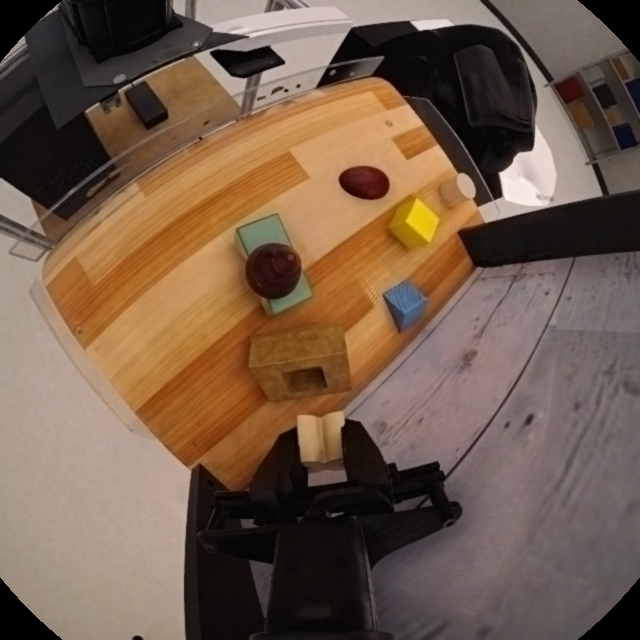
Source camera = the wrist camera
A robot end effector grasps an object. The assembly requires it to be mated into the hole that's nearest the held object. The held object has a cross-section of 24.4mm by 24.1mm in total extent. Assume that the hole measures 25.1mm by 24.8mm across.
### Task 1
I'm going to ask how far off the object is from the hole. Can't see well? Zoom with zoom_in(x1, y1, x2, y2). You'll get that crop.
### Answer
zoom_in(200, 330, 400, 530)
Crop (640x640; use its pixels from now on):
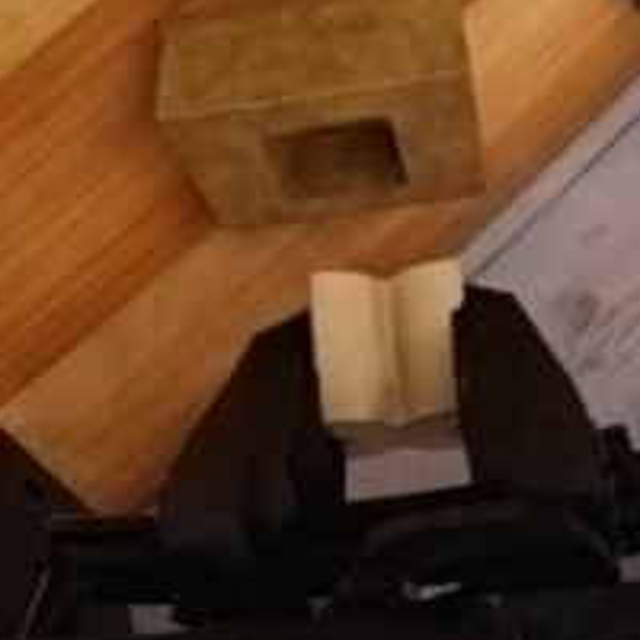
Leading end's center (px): [385, 296]
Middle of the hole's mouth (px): [335, 162]
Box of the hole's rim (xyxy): [255, 115, 408, 202]
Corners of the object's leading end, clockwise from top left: [307, 272], [459, 257], [454, 315], [320, 329]
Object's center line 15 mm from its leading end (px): [394, 377]
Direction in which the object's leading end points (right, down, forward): [-0.10, -0.70, 0.71]
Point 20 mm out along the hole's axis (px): [341, 253]
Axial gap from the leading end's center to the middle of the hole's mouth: 31.2 mm
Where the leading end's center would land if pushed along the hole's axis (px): [372, 147]
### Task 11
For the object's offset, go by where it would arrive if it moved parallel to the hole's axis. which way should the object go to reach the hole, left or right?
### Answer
left
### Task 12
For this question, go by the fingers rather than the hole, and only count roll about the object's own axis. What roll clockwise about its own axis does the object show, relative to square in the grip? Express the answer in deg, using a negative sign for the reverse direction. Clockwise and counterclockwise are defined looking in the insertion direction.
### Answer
8
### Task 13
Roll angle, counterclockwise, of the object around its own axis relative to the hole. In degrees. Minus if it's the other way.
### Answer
-7
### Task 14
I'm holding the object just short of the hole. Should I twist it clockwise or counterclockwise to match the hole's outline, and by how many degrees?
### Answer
Counterclockwise, 7 degrees.
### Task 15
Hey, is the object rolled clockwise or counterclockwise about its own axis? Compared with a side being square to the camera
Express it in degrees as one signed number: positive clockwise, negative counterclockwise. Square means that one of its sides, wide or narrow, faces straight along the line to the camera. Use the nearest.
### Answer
1
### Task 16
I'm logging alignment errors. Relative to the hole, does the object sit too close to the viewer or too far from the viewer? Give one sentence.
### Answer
It sits too close to the viewer.
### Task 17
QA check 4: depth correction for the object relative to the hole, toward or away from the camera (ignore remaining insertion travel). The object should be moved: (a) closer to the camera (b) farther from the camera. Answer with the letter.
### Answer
b
